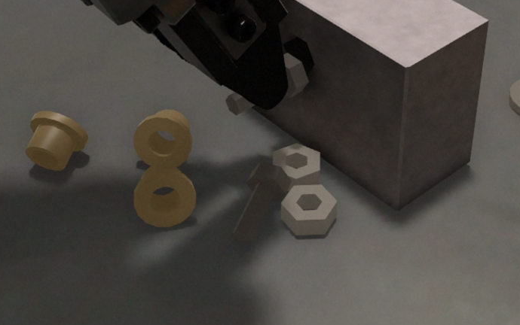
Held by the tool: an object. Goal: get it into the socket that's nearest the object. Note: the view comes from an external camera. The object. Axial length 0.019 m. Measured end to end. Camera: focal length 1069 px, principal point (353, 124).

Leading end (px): (294, 72)
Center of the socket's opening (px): (298, 54)
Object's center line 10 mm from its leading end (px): (262, 89)
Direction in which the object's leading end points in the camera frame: [0.72, -0.43, 0.55]
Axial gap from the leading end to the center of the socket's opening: 1.2 mm
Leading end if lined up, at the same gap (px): (294, 56)
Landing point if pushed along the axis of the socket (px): (298, 69)
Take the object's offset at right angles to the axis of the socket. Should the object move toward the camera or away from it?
toward
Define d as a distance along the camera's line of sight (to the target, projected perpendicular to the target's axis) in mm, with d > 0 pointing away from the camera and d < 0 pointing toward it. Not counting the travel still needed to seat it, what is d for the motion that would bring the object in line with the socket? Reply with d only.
-3.3
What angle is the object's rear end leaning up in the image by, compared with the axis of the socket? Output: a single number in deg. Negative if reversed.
0.2
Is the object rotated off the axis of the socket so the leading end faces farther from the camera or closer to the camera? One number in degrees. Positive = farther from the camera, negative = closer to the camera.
0.0
